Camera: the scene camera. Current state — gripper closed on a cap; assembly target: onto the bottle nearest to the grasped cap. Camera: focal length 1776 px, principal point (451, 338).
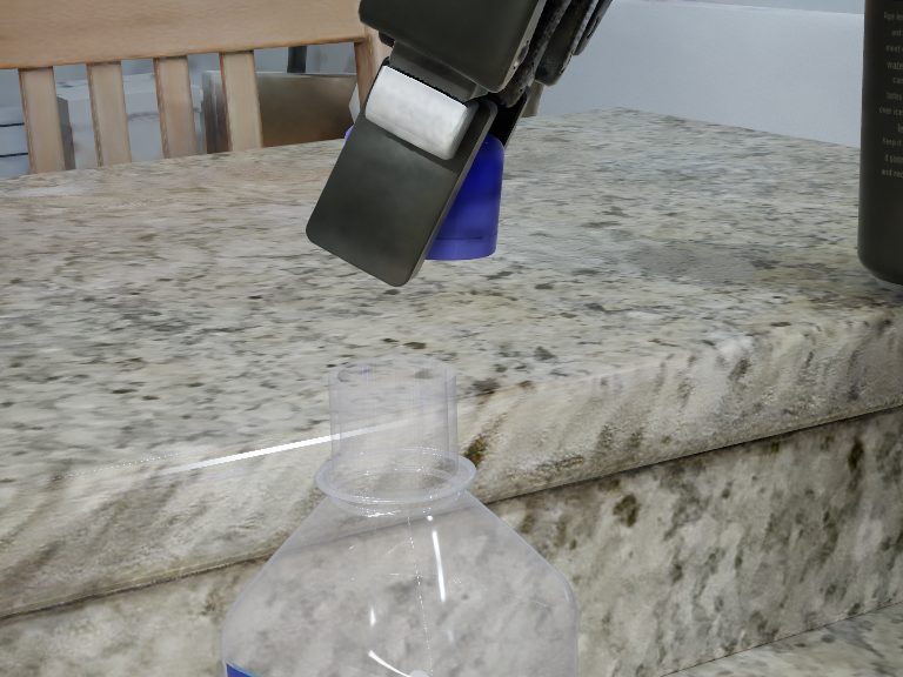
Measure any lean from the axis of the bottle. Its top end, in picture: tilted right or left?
right

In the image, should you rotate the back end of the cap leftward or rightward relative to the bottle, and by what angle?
Leftward, 7°

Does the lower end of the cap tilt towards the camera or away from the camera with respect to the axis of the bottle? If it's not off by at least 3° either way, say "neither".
neither
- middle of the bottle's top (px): (391, 373)
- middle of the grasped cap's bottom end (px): (415, 242)
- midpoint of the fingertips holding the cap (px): (383, 246)
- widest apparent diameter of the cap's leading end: 161 px
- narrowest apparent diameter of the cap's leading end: 31 px
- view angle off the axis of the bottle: 74°
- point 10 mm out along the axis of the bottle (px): (390, 324)
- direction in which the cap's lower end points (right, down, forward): [-0.10, 0.96, 0.24]
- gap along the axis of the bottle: 26 mm
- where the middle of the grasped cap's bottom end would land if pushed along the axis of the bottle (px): (419, 373)
